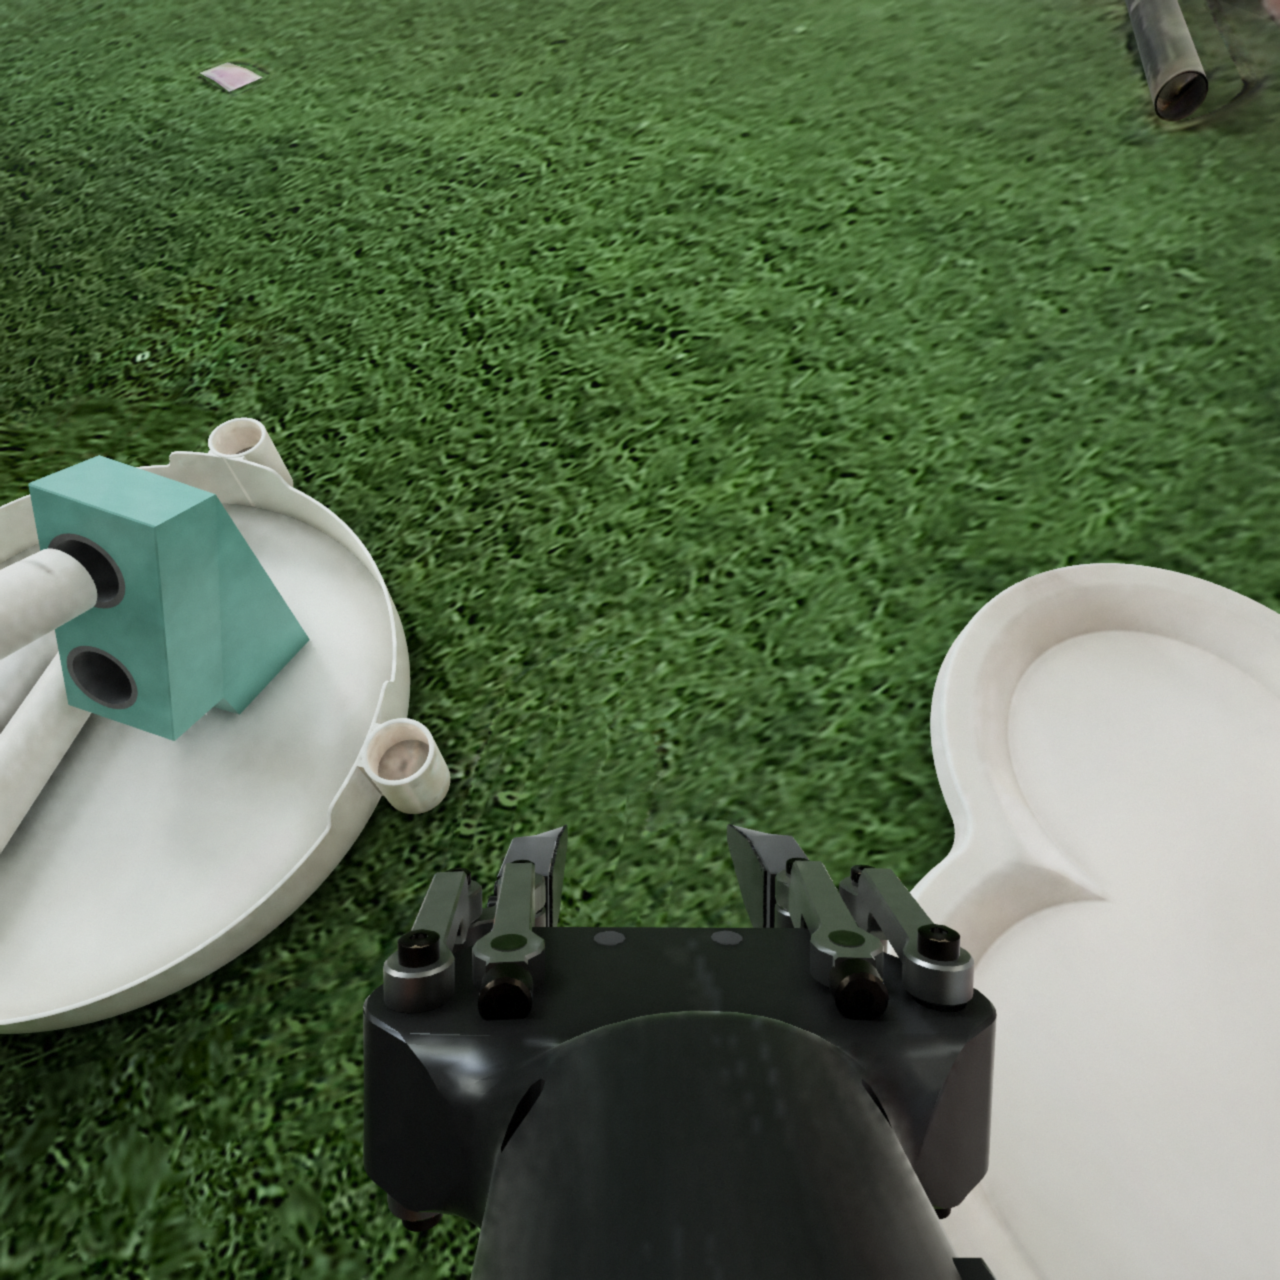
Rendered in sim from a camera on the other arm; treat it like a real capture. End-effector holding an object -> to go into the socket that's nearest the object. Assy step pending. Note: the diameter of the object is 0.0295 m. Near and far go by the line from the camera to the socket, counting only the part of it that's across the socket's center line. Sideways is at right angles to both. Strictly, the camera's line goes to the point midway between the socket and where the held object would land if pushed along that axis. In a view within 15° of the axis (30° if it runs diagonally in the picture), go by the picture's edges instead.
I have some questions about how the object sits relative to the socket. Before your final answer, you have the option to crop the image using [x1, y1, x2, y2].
[10, 470, 200, 660]
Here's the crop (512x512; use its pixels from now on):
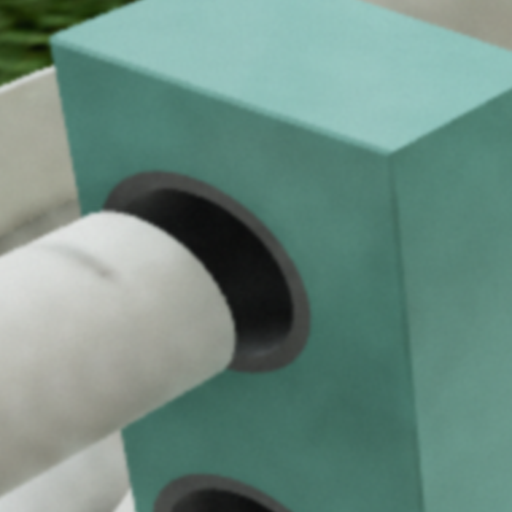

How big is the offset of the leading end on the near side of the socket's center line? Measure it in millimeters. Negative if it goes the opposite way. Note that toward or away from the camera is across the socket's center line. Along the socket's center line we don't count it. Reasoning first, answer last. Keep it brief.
Leading end at [153, 295], socket at [206, 274]
Gap along the axis ≈ 8.2 mm
Pushed straight in, it lands at [194, 273]
Its miss has a component of 8.3 px to the far side
Scale that way ≈ 4.26 px/mm
Offset = 8.3 / 4.26 = 1.9 mm
So: -1.9
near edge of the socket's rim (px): [263, 243]
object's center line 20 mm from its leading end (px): [41, 354]
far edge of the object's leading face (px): [103, 323]
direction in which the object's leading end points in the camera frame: [0.24, -0.51, 0.83]
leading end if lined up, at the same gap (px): [165, 297]
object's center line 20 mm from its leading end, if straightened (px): [47, 354]
